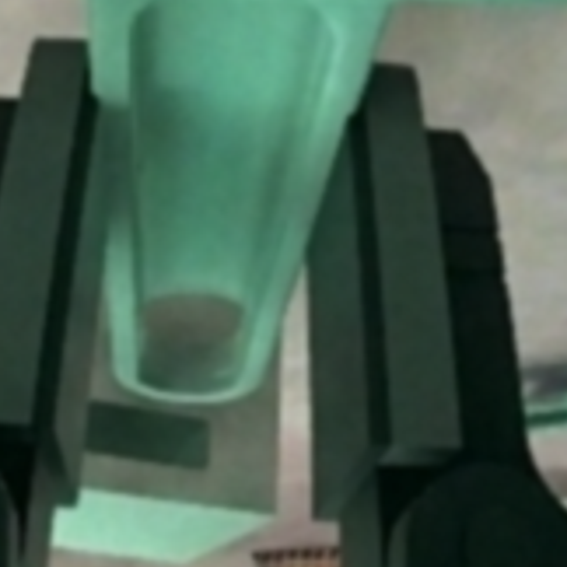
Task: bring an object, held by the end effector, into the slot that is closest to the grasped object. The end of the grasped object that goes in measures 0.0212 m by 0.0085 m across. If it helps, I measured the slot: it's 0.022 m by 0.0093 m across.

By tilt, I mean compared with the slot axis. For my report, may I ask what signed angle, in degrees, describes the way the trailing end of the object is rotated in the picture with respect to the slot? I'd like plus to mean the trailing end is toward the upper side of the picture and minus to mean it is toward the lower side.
+2°
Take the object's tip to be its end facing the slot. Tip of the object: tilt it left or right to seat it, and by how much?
Left by 15°
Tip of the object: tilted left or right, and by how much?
Right by 15°
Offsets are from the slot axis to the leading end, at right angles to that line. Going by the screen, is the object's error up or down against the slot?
The error is up on the screen.
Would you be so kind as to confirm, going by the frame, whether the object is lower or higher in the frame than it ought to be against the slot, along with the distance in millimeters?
Higher, 3.1 mm
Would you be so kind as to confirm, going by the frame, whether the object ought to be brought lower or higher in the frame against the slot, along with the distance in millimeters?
Lower, 3.1 mm
